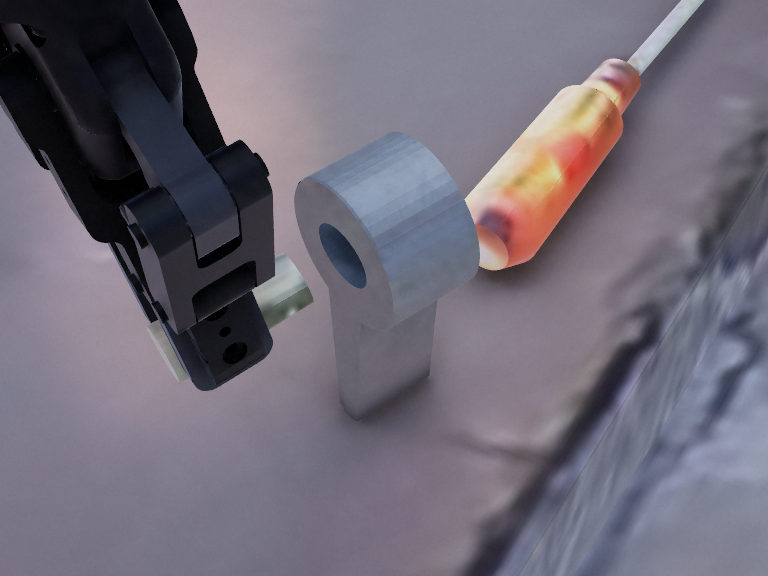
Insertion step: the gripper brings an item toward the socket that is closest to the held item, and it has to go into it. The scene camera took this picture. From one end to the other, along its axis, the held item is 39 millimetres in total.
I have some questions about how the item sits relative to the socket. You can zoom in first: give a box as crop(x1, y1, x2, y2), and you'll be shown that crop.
crop(150, 150, 430, 430)
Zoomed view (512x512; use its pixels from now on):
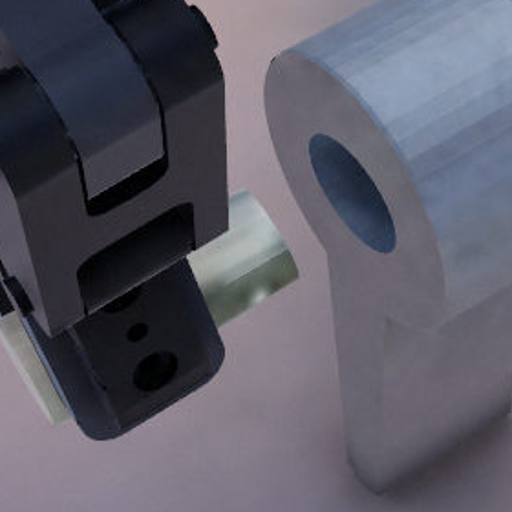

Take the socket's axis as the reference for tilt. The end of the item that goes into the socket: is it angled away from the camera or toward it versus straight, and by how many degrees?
Toward the camera, 9.7°

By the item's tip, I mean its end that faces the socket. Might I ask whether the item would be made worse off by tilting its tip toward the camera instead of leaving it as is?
Yes

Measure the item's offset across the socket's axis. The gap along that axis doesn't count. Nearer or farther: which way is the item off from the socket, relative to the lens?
Nearer

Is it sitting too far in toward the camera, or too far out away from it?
Too far in toward the camera

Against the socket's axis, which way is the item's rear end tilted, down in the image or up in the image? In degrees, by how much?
0.0°
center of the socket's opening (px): [351, 193]
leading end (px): [270, 234]
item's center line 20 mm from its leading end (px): [145, 305]
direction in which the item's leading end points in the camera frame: [0.85, -0.49, 0.21]
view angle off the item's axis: 80.6°
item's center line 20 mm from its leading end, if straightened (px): [149, 302]
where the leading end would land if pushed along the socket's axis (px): [353, 187]
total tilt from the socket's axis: 9.7°
